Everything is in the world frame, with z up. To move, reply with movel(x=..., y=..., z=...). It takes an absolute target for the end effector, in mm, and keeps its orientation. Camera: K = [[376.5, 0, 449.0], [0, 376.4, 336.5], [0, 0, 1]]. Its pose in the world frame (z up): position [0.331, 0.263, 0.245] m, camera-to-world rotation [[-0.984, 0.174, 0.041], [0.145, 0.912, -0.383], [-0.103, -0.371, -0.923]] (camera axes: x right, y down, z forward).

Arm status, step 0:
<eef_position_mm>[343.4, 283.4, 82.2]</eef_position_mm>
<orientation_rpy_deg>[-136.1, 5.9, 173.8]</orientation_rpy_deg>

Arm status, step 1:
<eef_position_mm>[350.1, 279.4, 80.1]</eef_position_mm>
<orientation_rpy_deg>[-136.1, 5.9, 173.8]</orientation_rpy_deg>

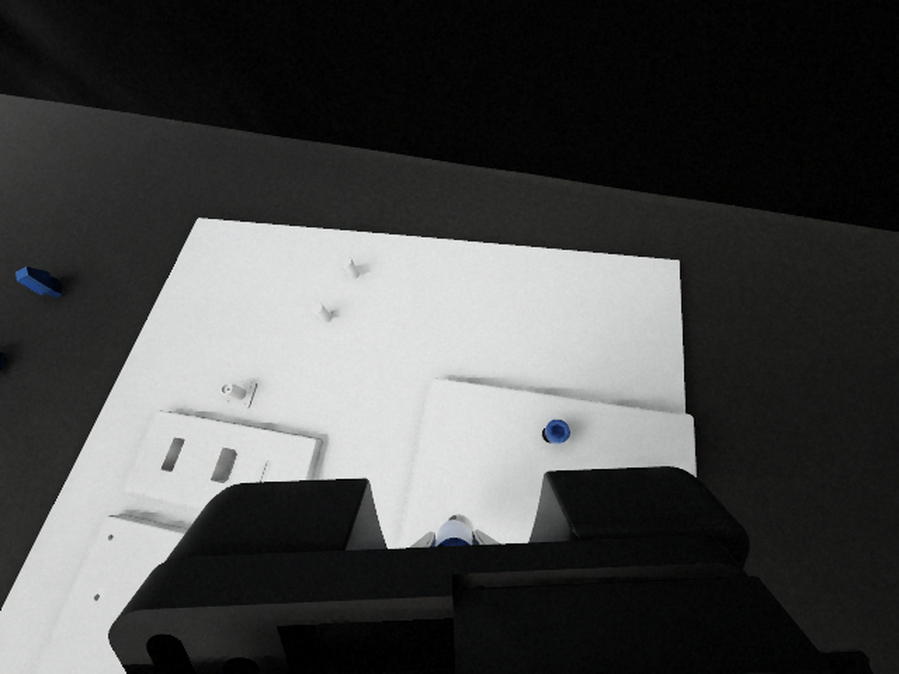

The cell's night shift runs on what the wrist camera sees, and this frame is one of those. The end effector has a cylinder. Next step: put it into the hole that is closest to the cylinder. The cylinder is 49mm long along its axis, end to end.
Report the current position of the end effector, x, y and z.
[350.1, 279.4, 80.1]
